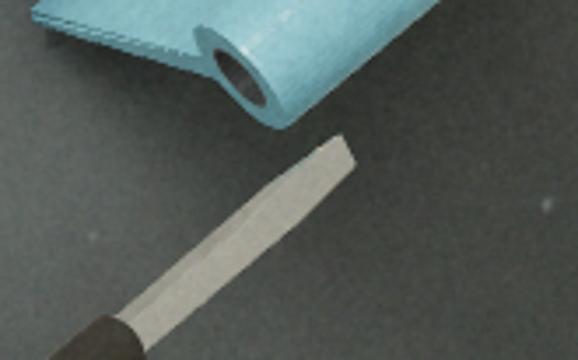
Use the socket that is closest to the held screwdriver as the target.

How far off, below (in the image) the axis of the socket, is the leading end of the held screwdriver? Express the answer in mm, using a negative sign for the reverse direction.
11.7
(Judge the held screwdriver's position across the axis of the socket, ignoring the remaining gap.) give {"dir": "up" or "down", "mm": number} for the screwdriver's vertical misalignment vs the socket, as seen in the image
{"dir": "down", "mm": 11.7}
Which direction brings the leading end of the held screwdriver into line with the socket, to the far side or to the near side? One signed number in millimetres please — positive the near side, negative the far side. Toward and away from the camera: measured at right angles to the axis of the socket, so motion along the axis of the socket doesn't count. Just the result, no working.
-13.6
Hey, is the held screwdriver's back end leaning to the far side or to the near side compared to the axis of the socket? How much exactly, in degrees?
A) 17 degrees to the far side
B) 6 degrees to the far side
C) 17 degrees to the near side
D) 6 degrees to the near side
C
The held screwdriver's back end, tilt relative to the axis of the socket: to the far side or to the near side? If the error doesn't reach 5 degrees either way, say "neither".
Near side
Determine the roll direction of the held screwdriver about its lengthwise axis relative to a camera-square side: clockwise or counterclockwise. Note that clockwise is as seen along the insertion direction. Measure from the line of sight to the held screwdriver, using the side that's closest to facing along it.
Clockwise
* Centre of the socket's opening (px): [239, 77]
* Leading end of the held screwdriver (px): [346, 149]
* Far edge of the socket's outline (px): [232, 84]
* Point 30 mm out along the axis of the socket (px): [4, 275]
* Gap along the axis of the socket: 0.8 mm
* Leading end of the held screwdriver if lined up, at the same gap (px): [232, 83]
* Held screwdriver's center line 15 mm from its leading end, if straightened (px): [216, 257]
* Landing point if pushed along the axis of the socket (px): [353, 143]
